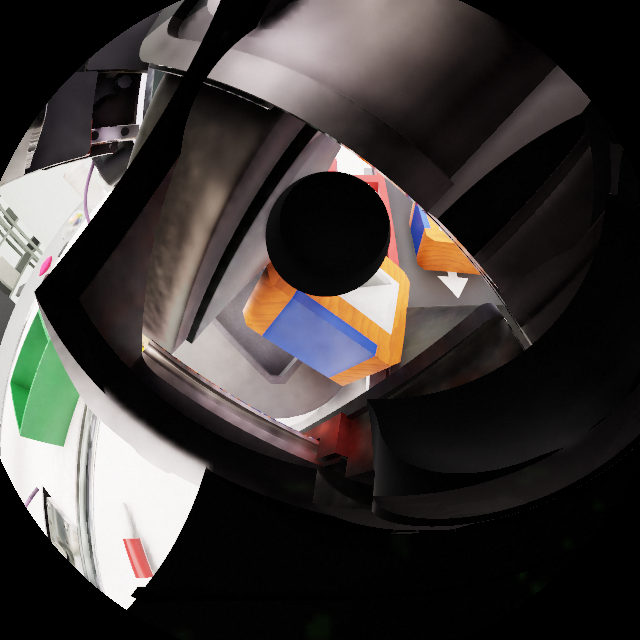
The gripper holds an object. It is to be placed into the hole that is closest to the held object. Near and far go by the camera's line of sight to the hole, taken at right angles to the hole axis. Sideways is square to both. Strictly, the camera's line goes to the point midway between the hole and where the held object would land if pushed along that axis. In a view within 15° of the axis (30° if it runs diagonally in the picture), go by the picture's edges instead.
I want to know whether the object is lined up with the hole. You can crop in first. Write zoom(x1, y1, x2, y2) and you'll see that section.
zoom(180, 190, 460, 470)
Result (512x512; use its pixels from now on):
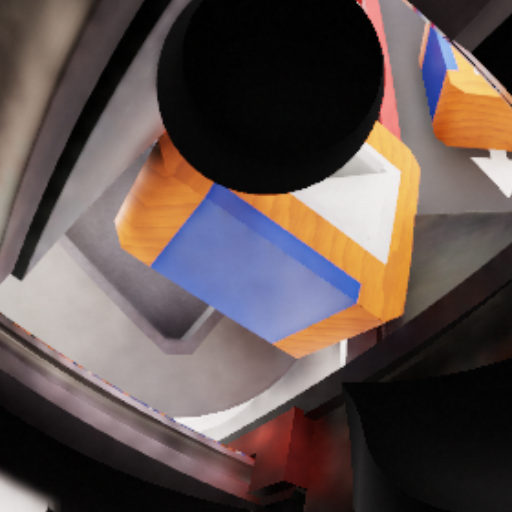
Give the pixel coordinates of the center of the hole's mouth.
(167, 214)
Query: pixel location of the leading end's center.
(254, 219)
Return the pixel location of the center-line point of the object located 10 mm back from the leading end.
(272, 201)
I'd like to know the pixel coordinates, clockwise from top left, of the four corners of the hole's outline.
(27, 192), (162, 113), (279, 232), (178, 351)
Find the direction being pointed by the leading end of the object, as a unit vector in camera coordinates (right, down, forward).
[-0.50, 0.43, 0.75]
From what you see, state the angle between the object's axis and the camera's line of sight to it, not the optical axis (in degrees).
42.7 degrees
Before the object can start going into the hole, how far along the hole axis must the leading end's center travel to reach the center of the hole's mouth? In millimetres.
24 mm
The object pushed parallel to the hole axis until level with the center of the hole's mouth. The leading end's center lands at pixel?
(214, 256)
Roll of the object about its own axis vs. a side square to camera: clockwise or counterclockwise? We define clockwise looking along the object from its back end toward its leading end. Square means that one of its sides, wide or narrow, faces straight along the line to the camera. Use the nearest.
Counterclockwise
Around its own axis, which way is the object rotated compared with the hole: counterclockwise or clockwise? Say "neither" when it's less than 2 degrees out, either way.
Counterclockwise
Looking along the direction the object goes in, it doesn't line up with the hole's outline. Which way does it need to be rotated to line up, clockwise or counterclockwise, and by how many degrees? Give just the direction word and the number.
clockwise 13.9
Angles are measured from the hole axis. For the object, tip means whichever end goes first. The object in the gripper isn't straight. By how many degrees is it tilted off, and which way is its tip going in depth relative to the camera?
3.0°, tip away from the camera
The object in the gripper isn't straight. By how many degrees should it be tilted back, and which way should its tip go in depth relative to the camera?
3.0°, tip toward the camera
